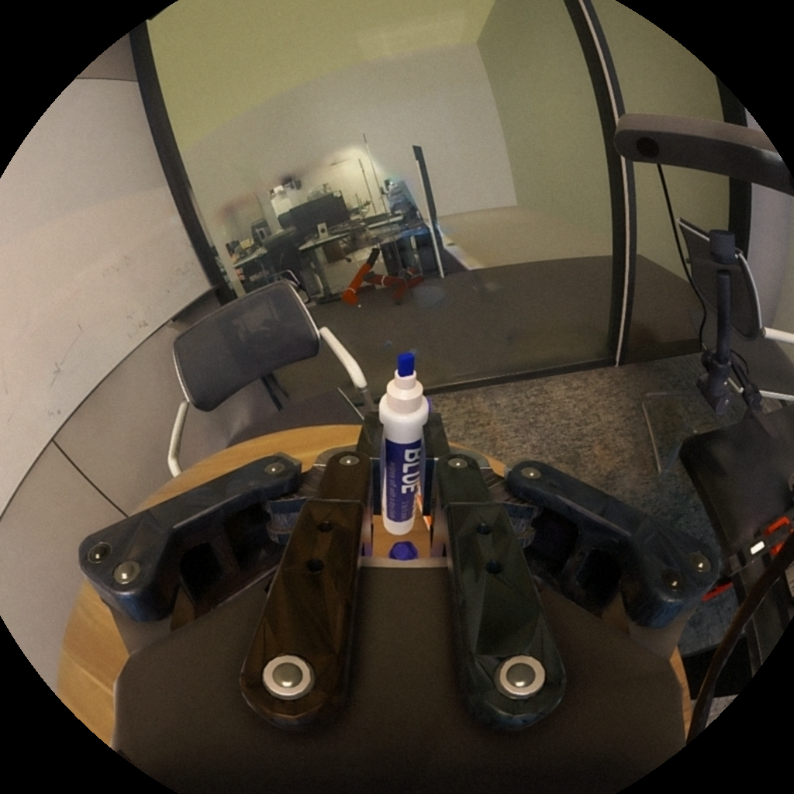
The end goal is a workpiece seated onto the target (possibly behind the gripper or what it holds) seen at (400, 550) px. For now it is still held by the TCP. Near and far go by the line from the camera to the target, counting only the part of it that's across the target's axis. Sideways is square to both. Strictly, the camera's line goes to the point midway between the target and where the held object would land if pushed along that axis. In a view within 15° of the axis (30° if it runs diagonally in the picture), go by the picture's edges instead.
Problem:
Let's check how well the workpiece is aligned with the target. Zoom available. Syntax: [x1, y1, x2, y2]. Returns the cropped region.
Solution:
[350, 480, 450, 580]
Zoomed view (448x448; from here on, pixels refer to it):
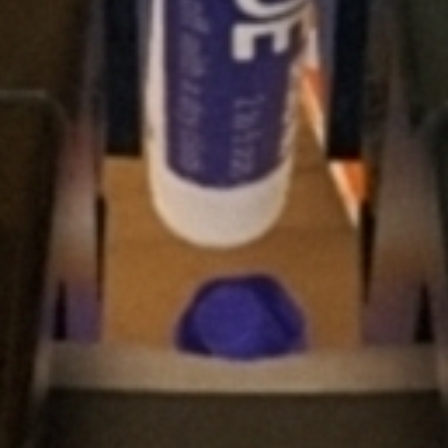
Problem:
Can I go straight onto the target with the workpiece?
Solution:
Not yet. Tilt the workpiece's upper end 13 deg to the left and 10 deg further from the camera, pivoting on its leading end. Move the workpiece 7.7 mm to the left and 1.2 mm nearer to the camera. Then push it straight on.
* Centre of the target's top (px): (228, 314)
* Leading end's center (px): (218, 188)
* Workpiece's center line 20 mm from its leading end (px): (222, 114)
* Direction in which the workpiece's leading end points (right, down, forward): [-0.02, 0.75, 0.66]
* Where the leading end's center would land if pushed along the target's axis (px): (270, 281)
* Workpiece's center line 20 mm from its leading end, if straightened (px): (175, 109)
